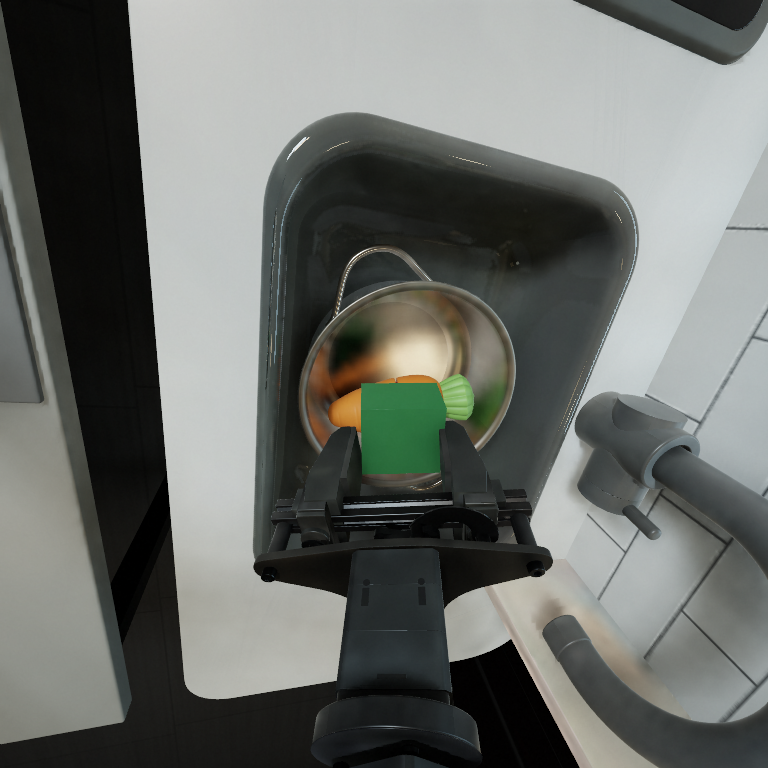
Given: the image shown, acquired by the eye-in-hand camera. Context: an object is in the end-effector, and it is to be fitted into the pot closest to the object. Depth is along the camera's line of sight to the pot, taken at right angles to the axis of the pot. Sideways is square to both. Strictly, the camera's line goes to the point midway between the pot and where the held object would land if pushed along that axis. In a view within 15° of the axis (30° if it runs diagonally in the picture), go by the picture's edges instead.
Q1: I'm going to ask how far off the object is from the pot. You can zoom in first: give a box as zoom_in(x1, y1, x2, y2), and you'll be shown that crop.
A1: zoom_in(150, 200, 550, 600)
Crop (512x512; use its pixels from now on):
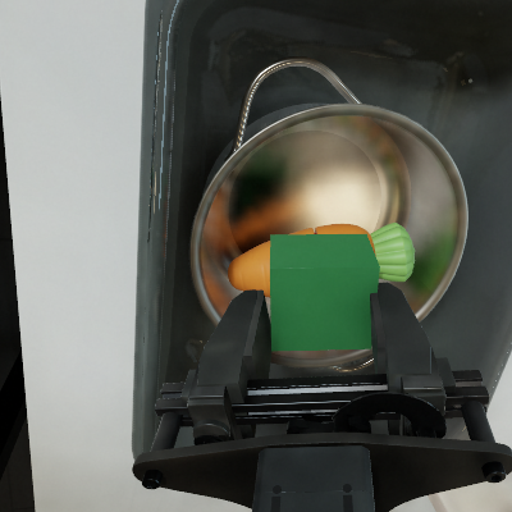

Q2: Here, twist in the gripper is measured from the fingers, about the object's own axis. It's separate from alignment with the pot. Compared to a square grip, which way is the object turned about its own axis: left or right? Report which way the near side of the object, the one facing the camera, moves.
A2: right

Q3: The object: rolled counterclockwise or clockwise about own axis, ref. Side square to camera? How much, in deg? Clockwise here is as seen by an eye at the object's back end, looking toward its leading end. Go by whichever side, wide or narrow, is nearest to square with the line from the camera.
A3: 9 degrees clockwise

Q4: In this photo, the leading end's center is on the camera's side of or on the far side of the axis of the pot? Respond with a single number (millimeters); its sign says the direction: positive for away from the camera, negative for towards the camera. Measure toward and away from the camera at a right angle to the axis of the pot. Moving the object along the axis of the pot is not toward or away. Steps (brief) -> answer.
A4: Leading end at (317, 273), pot at (338, 252)
Gap along the axis ≈ 4.3 mm
Pushed straight in, it lands at (314, 268)
Its miss has a component of 1.2 px away from the camera
Scale that way ≈ 2.01 px/mm
Offset = 1.2 / 2.01 = 0.6 mm
Final answer: 0.6

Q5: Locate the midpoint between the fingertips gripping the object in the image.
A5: (318, 307)

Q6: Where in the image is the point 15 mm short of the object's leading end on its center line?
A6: (320, 294)

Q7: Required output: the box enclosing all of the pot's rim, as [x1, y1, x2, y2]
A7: [197, 112, 462, 363]

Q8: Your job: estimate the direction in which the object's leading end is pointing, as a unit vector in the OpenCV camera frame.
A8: [-0.05, -0.45, 0.89]

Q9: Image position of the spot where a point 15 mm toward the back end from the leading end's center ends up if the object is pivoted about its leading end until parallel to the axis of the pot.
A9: (327, 292)
